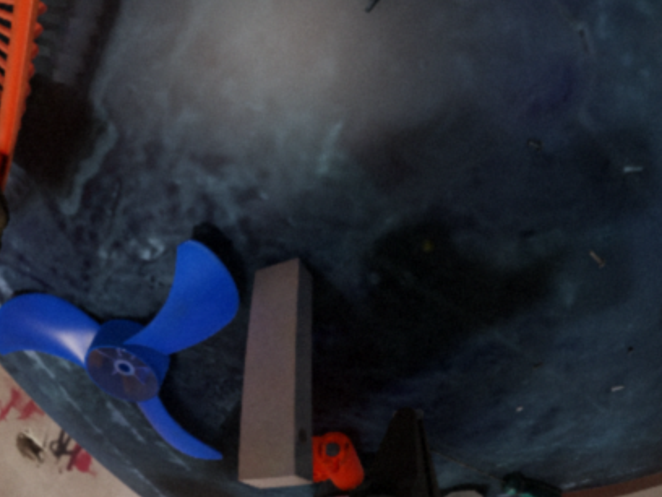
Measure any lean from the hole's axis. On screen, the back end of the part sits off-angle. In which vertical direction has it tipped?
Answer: Up
